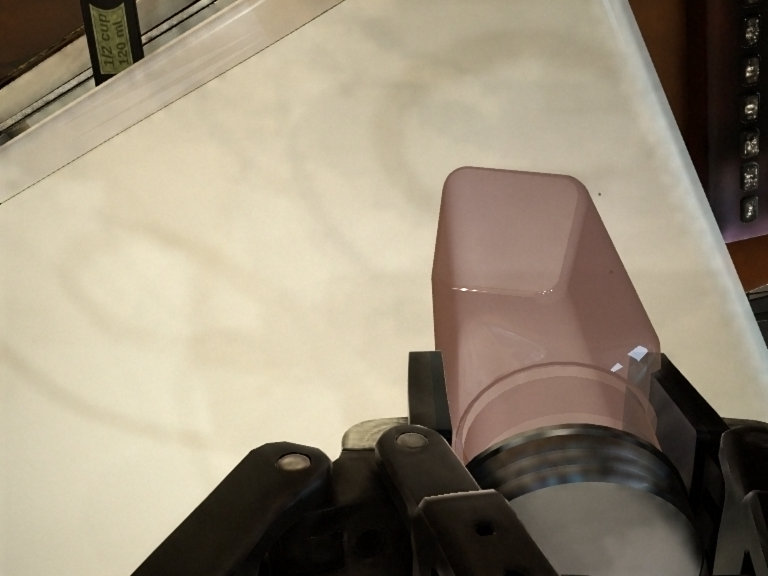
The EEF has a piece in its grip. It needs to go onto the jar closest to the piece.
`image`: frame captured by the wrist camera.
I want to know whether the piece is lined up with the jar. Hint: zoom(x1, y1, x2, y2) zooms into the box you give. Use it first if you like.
zoom(350, 216, 710, 576)
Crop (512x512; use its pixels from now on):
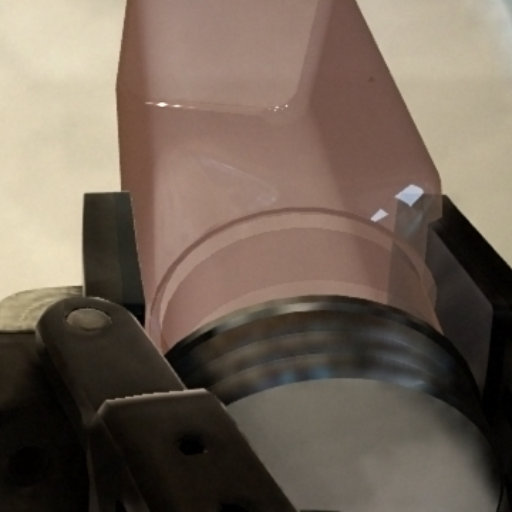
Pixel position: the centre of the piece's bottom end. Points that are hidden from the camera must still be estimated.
(301, 428)
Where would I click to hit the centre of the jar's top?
(309, 391)
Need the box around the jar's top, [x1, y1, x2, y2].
[167, 281, 453, 489]
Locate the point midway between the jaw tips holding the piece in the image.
(256, 256)
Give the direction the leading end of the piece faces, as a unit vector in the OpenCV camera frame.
[0.03, -0.51, 0.86]
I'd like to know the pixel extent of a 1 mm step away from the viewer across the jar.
5.6
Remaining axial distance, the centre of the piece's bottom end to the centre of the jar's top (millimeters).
6 mm
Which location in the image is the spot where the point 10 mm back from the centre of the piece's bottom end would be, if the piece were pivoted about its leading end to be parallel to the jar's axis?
(311, 492)
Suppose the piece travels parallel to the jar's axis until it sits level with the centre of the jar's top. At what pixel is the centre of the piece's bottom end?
(295, 396)
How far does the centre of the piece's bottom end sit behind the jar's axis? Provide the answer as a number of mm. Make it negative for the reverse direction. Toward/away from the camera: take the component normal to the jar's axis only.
0
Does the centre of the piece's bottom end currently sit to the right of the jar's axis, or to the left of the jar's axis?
left
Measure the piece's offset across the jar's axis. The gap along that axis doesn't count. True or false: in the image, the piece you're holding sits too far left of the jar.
True
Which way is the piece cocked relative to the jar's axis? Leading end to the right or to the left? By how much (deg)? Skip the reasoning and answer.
2° left
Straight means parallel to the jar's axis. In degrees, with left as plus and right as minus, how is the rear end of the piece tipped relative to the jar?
-2°
